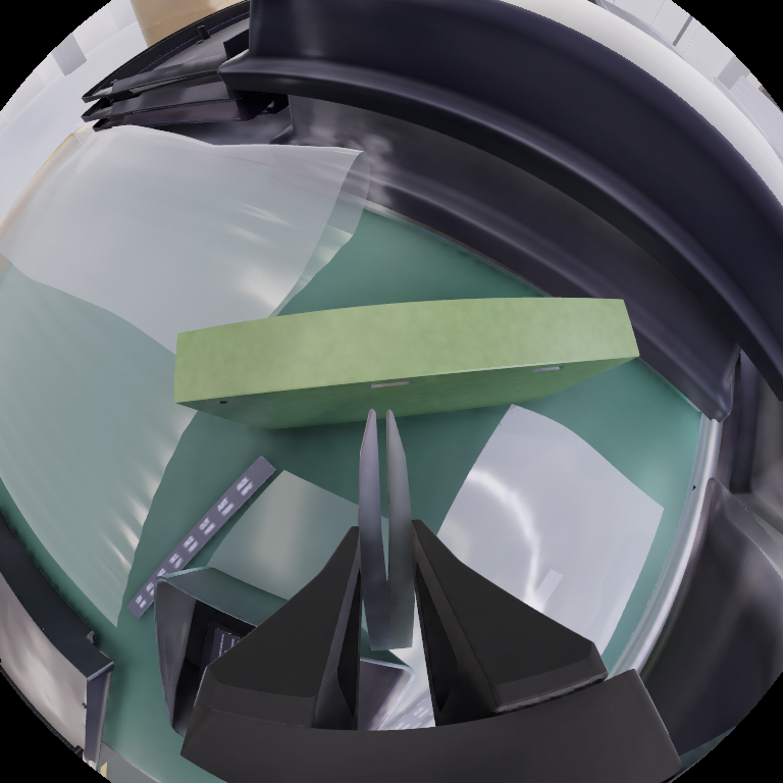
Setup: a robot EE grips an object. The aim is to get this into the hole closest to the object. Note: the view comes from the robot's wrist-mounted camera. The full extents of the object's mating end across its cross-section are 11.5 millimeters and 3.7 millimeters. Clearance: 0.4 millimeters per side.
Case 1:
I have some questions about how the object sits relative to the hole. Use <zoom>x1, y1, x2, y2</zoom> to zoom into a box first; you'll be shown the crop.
<zoom>240, 340, 460, 560</zoom>
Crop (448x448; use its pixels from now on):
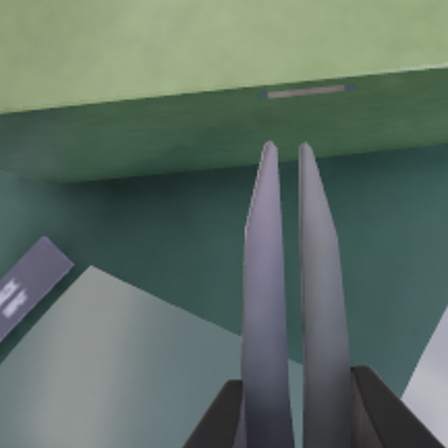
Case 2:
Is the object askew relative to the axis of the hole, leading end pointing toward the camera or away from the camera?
Toward
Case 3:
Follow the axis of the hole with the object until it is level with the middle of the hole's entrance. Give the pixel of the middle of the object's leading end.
(282, 94)
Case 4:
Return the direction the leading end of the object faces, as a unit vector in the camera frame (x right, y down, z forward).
[-0.03, -1.00, -0.08]
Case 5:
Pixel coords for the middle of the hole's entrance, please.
(307, 91)
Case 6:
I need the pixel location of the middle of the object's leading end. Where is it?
(287, 139)
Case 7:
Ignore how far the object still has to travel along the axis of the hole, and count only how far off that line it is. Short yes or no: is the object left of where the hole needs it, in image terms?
Yes
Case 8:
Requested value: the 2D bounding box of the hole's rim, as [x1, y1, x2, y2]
[267, 84, 347, 98]
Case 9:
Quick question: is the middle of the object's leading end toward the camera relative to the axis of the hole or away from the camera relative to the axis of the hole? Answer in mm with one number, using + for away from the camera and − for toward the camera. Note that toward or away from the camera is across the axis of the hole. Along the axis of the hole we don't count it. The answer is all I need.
-0.2
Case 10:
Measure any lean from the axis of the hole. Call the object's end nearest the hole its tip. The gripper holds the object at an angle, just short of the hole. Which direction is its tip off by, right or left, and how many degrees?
Right, 5 degrees
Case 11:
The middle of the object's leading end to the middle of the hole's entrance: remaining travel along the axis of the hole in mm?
7.1 mm
